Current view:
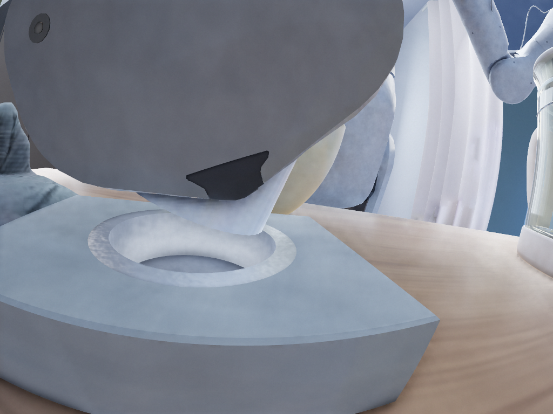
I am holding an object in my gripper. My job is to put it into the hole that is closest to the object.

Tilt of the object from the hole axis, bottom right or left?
left
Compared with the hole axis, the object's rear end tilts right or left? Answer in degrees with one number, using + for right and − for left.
18
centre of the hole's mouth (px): (192, 234)
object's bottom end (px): (191, 196)
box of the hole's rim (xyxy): [108, 212, 276, 272]
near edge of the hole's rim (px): (192, 272)
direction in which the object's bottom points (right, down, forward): [-0.44, 0.89, 0.11]
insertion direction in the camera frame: [-0.14, 0.97, 0.19]
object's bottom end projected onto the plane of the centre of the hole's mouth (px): (189, 234)
